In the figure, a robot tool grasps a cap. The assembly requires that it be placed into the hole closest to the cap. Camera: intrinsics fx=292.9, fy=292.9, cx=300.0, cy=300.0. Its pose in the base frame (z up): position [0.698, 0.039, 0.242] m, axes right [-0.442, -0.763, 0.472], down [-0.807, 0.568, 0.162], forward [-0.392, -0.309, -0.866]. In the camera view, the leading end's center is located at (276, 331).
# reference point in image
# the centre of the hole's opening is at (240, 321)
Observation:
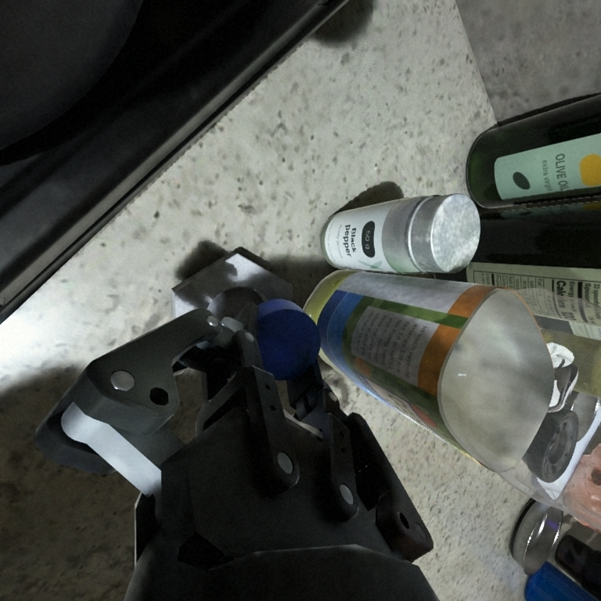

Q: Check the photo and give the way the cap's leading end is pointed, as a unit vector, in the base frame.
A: [-0.06, -0.22, -0.97]

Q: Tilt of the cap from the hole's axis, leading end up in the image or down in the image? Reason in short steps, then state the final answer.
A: Leading end at (276, 331)
20 mm back along its center line: (283, 342)
If it were straight, that would be at (290, 339)
The difference has a component of 2.0 px down in the image
At about 1.69 px/mm, that's 2.0 / 1.69 = 1.2 mm
Its back end leans asin(1.2 / 20) = 3° that way, so its leading end points up in the image
Final answer: Up

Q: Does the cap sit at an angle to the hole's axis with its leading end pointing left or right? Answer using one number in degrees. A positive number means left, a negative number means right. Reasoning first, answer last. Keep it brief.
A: Leading end at (276, 331)
20 mm back along its center line: (283, 342)
If it were straight, that would be at (290, 339)
The difference has a component of 7.0 px left
At about 1.62 px/mm, that's 7.0 / 1.62 = 4.3 mm
Its back end leans asin(4.3 / 20) = 12° that way, so its leading end points right
Final answer: -12

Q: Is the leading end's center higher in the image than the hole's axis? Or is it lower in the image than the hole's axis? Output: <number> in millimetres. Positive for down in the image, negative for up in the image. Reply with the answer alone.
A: 3.7

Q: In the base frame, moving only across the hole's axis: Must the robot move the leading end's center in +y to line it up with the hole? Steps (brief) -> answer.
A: Move right ≈ -17.2 mm, along [-0.50, -0.87, 0.00]
Move down in the image ≈ -3.7 mm, along [-0.87, 0.50, 0.00]
y: -17.2 × -0.87 + -3.7 × 0.5 = 13.1 mm
Final answer: Yes

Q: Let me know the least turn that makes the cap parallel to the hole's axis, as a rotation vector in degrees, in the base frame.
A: [13, -3, 0]
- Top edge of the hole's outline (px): (239, 286)
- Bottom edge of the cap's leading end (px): (276, 361)
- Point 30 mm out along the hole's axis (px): (256, 333)
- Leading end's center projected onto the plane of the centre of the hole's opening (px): (265, 324)
